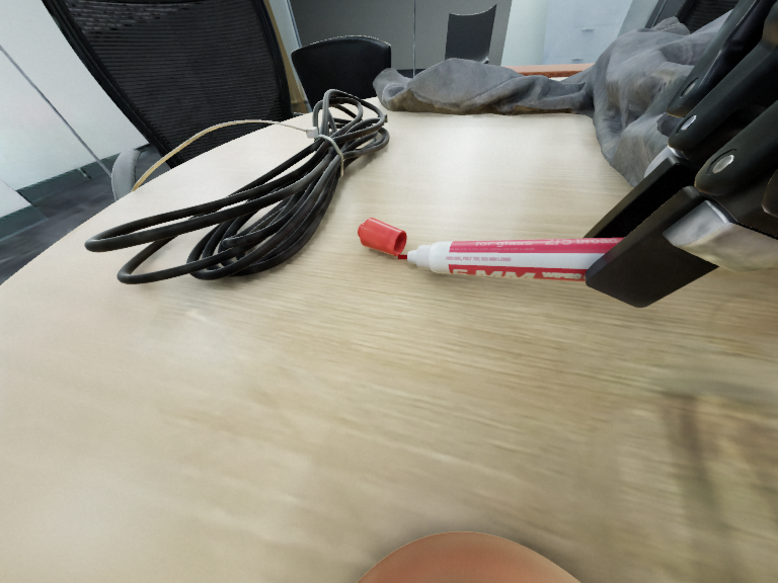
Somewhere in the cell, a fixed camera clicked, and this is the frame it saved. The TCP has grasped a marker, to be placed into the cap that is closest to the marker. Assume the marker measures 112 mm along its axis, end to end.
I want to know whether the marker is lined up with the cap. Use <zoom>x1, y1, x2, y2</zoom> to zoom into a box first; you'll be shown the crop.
<zoom>340, 200, 450, 310</zoom>
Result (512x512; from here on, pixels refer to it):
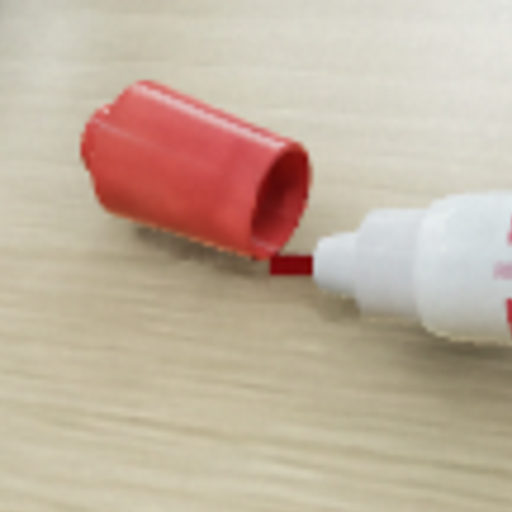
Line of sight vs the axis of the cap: 63 degrees
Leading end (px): [273, 264]
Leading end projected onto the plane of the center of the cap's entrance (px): [248, 254]
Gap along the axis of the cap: 3.7 mm
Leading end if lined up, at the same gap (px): [305, 212]
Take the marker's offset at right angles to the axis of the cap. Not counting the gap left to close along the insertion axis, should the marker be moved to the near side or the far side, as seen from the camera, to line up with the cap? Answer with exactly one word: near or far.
far
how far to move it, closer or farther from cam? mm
farther, 3.3 mm
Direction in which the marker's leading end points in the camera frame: [-0.87, -0.09, 0.49]
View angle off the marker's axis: 63 degrees
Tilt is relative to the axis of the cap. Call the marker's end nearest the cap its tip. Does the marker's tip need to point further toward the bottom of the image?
No
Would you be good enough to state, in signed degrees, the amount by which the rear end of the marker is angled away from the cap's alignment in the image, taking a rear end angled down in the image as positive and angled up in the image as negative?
-18°
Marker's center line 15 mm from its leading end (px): [388, 266]
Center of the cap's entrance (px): [280, 203]
